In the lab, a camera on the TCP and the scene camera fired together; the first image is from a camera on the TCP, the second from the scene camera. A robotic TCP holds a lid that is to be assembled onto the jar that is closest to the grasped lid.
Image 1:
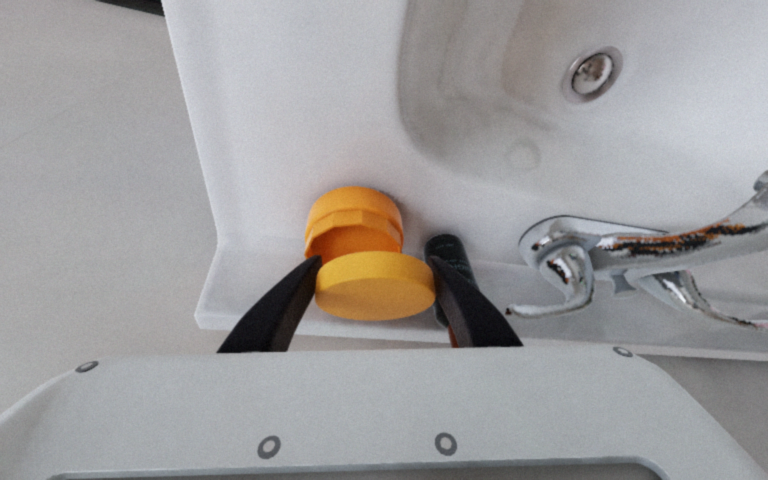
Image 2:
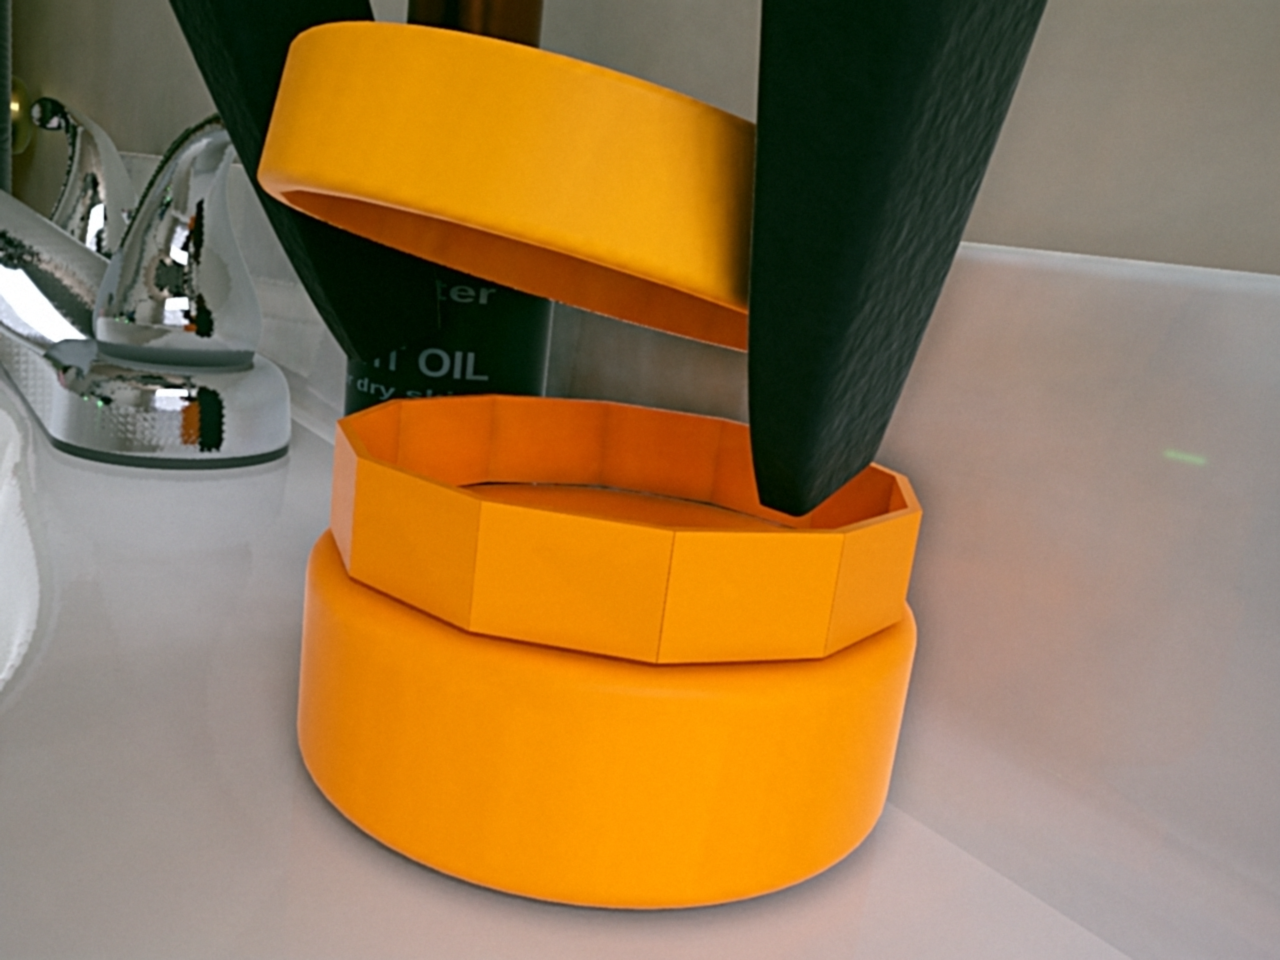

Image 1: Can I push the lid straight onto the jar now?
No. Tilt the lid's back end 12° toward the viewer, pivoting on its leading end. Shift the lid 14 mm to the left. Then push it straight on.
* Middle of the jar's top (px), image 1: [354, 259]
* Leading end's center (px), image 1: [375, 279]
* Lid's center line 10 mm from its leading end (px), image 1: [375, 293]
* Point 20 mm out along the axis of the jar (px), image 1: [353, 283]
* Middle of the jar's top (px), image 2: [632, 449]
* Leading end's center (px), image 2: [568, 285]
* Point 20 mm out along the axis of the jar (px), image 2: [654, 275]
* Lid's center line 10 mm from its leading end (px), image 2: [591, 205]
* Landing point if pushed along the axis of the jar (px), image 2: [552, 423]
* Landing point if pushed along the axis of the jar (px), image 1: [374, 258]
